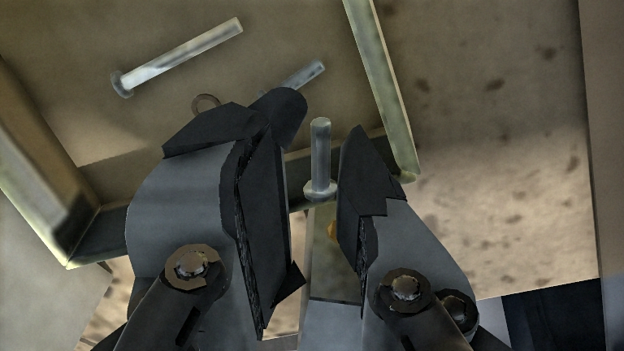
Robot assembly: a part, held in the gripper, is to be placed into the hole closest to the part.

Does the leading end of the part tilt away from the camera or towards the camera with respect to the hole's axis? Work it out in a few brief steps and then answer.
If it were straight, the part would be seen about 55° from end-on
It's seen about 49° from end-on
Its back end leans 55 - 49 = 6° towards the camera, so its leading end points away from the camera
So: away
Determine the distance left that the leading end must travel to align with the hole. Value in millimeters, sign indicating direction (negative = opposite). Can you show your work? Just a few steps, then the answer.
Leading end at [320, 192], hole at [349, 231]
Gap along the axis ≈ 10.6 mm
Pushed straight in, it lands at [315, 221]
Its miss has a component of 35.2 px left
Scale that way ≈ 3.5 px/mm
Offset = 35.2 / 3.5 = 10.1 mm
So: -10.1
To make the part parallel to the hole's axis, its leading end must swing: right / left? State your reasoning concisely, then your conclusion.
Leading end at [320, 192]
20 mm back along its center line: [320, 131]
If it were straight, that would be at [332, 128]
The difference has a component of 10.7 px left
At about 3.97 px/mm, that's 10.7 / 3.97 = 2.7 mm
Its back end leans asin(2.7 / 20) = 8° that way, so its leading end points right
So: left
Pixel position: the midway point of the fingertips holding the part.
[320, 150]
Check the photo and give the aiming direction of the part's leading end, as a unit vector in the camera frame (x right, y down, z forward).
[0.01, 0.78, 0.63]
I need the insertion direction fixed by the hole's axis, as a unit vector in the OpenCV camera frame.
[-0.14, 0.83, 0.55]
